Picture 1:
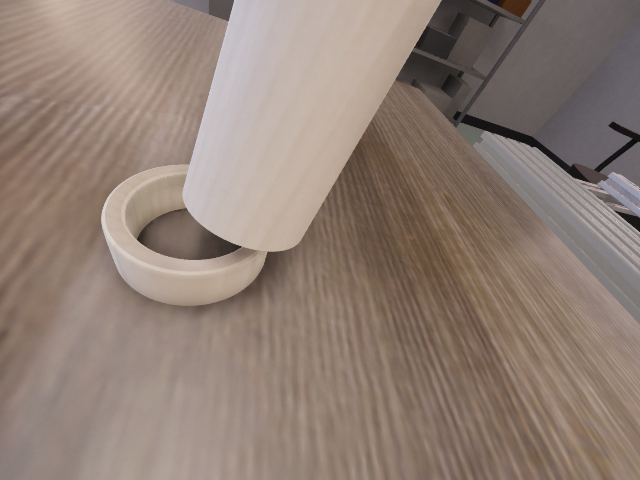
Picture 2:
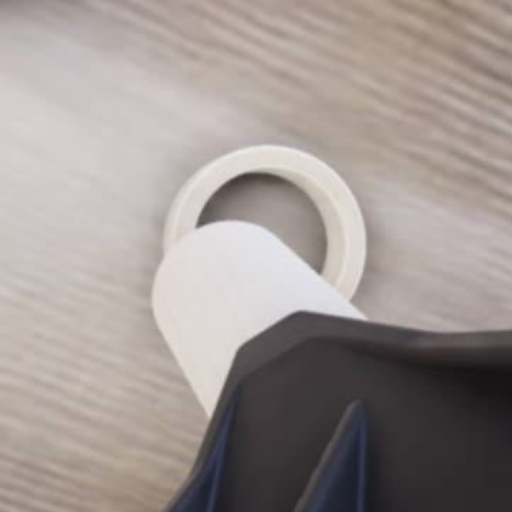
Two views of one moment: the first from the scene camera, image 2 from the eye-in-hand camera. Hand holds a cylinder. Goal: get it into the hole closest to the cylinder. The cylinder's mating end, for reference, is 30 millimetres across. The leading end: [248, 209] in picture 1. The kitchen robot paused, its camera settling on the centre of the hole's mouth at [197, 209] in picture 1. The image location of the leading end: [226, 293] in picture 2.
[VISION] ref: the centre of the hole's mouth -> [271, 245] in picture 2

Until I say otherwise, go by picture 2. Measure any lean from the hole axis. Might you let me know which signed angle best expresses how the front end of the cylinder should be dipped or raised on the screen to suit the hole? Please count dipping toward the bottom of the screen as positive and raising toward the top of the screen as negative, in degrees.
+15°

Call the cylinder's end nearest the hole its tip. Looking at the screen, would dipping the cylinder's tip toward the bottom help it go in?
Yes

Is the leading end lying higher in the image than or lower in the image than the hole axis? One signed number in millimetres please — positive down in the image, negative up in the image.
9.3

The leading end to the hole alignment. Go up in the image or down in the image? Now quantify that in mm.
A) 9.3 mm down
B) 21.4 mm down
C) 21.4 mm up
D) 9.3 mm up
D

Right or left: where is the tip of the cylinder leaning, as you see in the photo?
left

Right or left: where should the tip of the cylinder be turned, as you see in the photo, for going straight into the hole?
right
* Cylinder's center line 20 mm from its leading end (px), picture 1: [281, 135]
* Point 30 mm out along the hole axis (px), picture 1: [196, 97]
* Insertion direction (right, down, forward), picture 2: [-0.25, -0.09, 0.96]
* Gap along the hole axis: 8.8 mm
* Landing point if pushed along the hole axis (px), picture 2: [219, 290]
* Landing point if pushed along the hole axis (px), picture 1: [244, 233]
